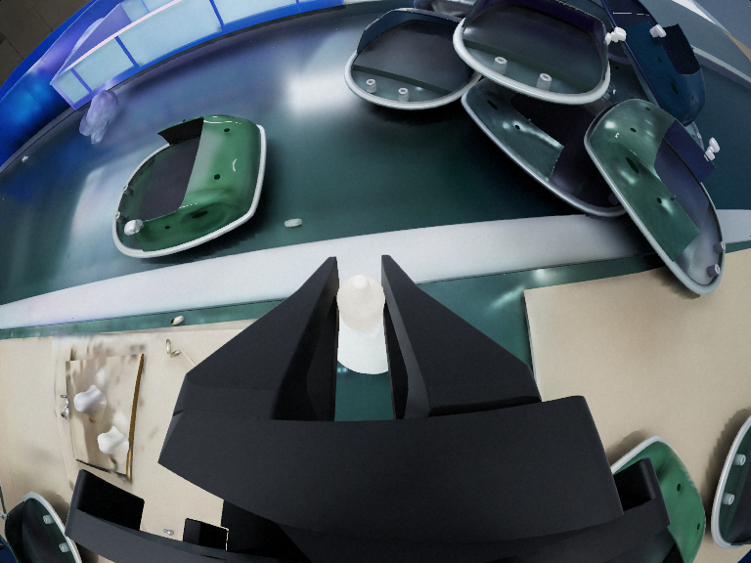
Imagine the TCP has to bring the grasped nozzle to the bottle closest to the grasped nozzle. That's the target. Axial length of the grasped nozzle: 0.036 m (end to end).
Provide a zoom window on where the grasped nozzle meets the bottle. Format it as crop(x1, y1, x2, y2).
crop(320, 250, 420, 350)
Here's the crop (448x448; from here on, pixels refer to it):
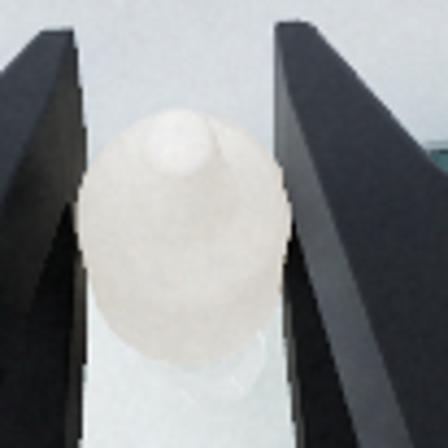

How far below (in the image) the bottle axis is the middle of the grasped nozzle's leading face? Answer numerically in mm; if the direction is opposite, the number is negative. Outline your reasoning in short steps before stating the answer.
Bottom at (186,268), bottle at (192,324)
Gap along the axis ≈ 22.4 mm
Pushed straight on, it lands at (213,315)
Its miss has a component of 8.6 px toward the top of the picture
Scale that way ≈ 9.66 px/mm
Offset = 8.6 / 9.66 = 0.9 mm
Final answer: -0.9

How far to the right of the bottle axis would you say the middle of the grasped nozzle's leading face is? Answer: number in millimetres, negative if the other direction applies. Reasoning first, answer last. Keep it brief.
Bottom at (186,268), bottle at (192,324)
Gap along the axis ≈ 22.4 mm
Pushed straight on, it lands at (213,315)
Its miss has a component of 21.3 px to the right
Scale that way ≈ 9.69 px/mm
Offset = 21.3 / 9.69 = 2.2 mm
Final answer: 2.2

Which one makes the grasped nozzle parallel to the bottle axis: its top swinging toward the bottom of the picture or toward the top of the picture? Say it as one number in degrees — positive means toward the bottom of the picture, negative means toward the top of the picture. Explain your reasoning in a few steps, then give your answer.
Bottom at (186,268)
30 mm back along its center line: (169,161)
If it were straight, that would be at (132,171)
The difference has a component of 9.3 px toward the top of the picture
At about 14.35 px/mm, that's 9.3 / 14.35 = 0.6 mm
Its top leans asin(0.6 / 30) = 1° that way, so its bottom points toward the bottom of the picture
Final answer: 1
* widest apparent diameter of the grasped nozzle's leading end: 195 px
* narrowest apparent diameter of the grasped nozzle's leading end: 190 px
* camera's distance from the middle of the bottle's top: 14.8 cm
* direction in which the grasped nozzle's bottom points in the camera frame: [0.00, 0.32, 0.95]
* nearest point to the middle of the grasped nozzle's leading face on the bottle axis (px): (161,278)
